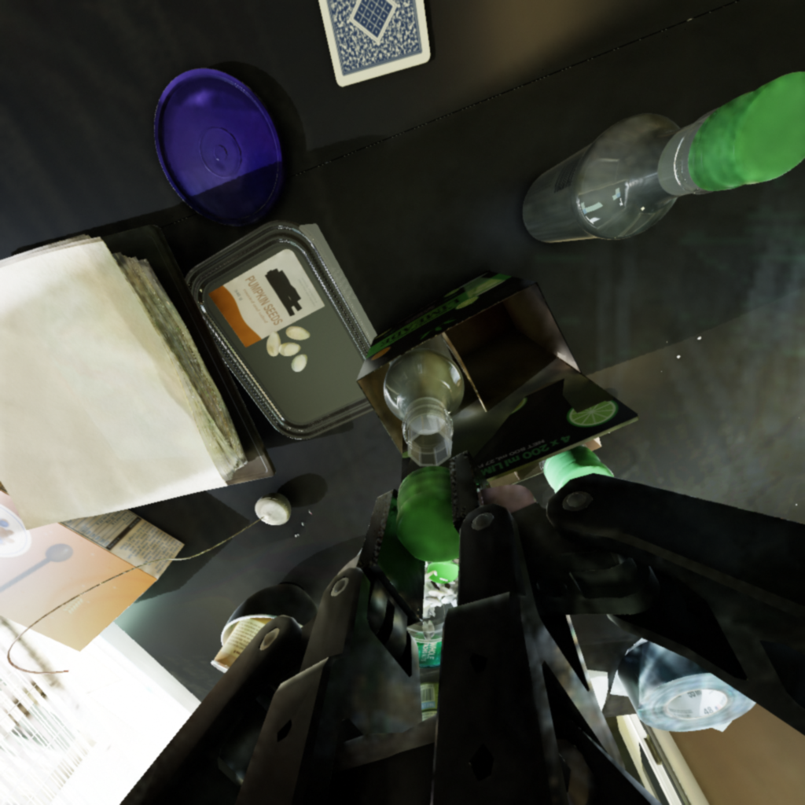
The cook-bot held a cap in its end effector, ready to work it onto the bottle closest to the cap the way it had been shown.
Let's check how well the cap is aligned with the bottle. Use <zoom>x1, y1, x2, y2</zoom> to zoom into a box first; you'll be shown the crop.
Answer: <zoom>330, 410, 510, 590</zoom>
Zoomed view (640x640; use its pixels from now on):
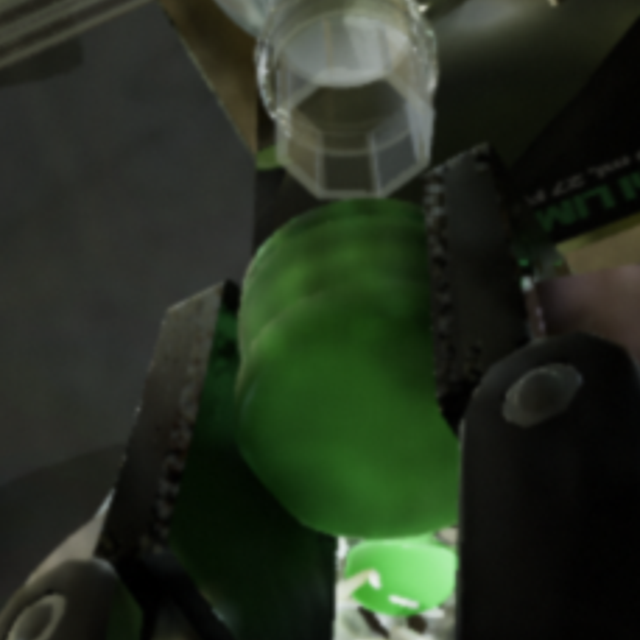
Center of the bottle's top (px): [354, 136]
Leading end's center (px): [368, 303]
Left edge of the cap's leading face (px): [241, 314]
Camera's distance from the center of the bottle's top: 14.1 cm
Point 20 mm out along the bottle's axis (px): [365, 238]
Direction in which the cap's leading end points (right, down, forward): [0.02, -0.38, 0.92]

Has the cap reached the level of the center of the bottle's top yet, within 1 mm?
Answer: No
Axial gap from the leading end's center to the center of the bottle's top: 30.2 mm
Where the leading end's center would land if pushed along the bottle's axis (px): [351, 136]
